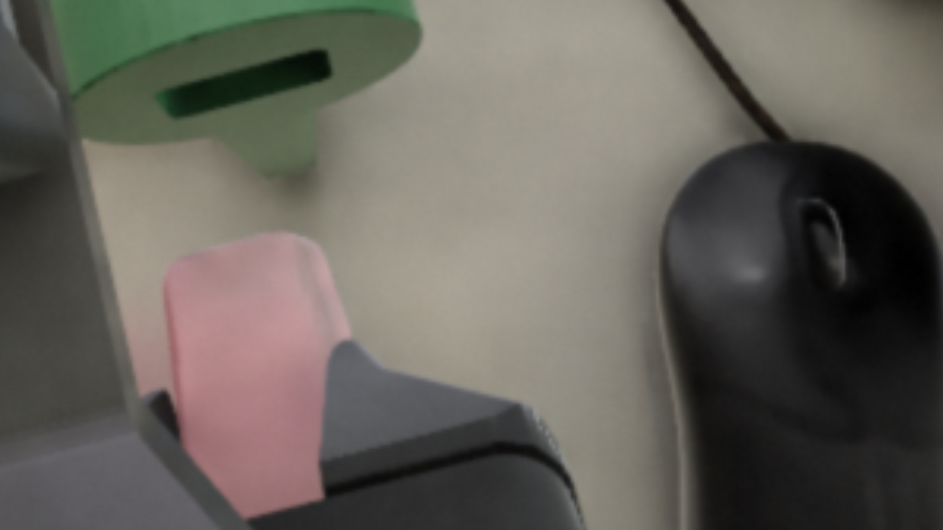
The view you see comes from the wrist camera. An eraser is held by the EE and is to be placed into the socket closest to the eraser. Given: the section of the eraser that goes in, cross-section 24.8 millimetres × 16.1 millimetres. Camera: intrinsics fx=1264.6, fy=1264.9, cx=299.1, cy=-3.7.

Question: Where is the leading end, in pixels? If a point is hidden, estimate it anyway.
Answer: (238, 245)
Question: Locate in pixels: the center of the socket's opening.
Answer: (246, 85)
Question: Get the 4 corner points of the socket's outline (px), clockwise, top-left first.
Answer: (150, 93), (326, 46), (333, 77), (172, 120)
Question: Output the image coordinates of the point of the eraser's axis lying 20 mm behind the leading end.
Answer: (269, 380)
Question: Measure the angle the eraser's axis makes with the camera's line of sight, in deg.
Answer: 82
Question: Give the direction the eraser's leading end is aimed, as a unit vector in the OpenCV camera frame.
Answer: [-0.24, -0.92, 0.31]
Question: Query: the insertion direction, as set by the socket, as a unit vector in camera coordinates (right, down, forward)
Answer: [-0.24, -0.91, 0.33]
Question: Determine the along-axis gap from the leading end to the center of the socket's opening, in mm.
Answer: 24
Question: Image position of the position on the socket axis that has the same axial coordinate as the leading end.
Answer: (282, 235)
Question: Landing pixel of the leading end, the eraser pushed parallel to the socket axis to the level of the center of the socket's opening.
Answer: (202, 94)
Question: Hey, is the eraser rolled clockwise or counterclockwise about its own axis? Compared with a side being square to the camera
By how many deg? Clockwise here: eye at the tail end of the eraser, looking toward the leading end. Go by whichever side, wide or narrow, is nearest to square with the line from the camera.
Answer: 15° counterclockwise
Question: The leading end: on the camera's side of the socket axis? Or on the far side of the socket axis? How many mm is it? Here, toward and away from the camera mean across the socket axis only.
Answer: 1 mm to the camera's side
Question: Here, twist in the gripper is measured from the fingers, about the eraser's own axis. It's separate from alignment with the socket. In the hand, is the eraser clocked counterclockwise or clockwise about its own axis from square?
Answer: counterclockwise
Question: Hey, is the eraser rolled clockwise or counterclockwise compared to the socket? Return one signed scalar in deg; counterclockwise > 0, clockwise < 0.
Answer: 9
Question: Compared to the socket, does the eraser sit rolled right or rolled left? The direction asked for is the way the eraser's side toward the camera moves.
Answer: left
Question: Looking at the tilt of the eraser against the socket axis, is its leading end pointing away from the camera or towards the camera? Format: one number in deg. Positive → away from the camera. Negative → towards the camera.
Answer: -1
